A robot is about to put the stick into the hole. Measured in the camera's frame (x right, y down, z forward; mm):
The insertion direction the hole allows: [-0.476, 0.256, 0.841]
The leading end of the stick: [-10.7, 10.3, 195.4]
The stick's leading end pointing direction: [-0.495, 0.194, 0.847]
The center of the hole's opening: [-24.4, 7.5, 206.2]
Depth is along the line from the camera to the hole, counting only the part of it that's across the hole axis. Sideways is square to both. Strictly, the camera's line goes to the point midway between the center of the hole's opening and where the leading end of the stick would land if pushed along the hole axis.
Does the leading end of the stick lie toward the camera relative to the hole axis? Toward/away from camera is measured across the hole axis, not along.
no
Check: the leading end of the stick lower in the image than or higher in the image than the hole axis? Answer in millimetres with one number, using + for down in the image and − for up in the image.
+9.1
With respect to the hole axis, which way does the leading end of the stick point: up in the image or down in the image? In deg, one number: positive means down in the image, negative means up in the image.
-4
